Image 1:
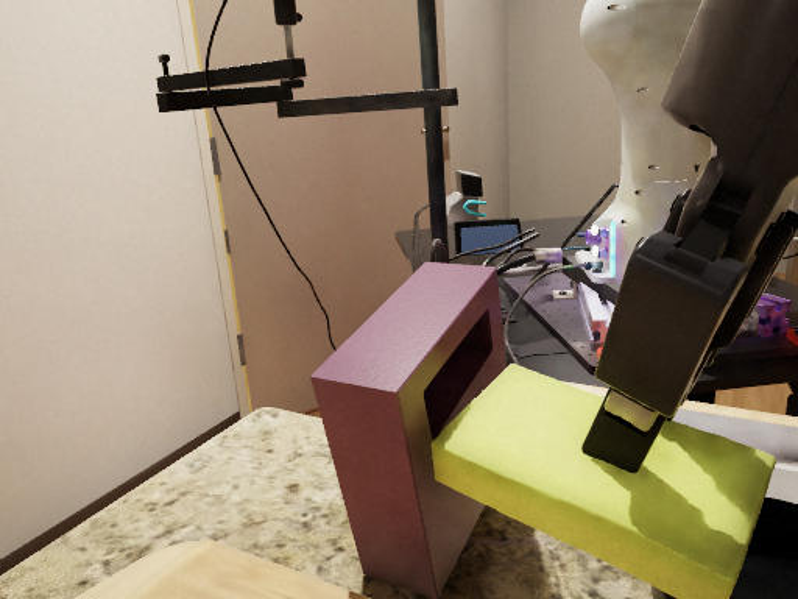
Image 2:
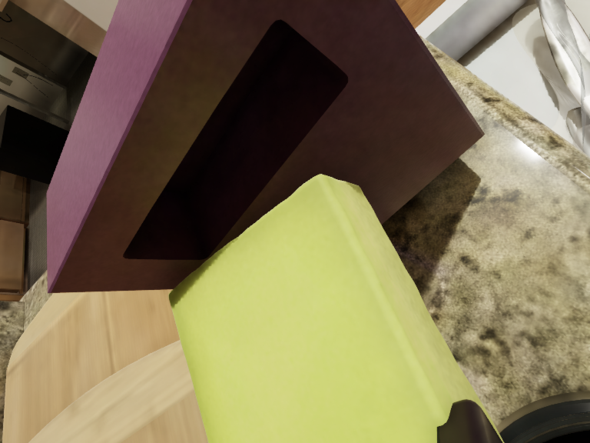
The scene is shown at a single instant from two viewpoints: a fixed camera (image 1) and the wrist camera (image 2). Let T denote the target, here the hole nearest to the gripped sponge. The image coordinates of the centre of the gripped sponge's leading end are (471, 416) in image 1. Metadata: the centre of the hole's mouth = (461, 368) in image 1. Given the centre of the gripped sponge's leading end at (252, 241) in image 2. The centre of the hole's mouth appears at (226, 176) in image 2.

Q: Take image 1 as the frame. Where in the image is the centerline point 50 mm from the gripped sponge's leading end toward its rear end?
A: (577, 461)

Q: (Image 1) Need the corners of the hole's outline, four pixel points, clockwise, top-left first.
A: (488, 305), (493, 350), (431, 443), (422, 392)

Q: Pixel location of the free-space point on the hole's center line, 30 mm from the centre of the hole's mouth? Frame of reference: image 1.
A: (524, 378)

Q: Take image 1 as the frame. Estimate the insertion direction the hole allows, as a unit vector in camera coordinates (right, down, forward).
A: [-0.87, -0.09, 0.48]

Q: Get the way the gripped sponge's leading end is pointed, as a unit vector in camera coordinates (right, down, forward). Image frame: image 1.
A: [-0.80, -0.27, 0.54]

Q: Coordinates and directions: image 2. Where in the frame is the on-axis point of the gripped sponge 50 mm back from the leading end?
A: (320, 418)

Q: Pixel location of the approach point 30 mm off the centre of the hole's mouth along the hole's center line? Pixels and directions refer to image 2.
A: (269, 271)

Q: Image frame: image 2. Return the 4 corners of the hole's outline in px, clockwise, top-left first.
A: (272, 10), (353, 80), (204, 261), (120, 258)

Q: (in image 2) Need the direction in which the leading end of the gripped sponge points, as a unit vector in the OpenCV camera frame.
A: [-0.38, -0.85, 0.35]

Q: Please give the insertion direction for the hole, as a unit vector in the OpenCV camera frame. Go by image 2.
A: [-0.42, -0.75, 0.51]

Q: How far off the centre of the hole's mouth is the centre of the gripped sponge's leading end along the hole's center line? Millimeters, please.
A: 9.0 mm

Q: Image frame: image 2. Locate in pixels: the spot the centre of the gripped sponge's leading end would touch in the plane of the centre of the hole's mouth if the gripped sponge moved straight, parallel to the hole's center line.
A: (242, 219)

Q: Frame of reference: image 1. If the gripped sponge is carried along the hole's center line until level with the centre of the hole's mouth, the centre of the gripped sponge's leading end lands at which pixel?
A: (453, 413)

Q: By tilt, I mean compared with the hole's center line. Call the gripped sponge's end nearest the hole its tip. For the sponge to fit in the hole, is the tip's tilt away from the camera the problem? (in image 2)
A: No

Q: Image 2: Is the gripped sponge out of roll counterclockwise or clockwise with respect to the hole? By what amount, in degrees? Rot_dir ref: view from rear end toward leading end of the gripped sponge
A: Clockwise, 1°

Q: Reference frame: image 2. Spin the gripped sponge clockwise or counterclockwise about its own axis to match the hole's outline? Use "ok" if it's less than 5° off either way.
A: ok

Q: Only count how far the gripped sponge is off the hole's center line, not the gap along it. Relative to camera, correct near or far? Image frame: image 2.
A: Near
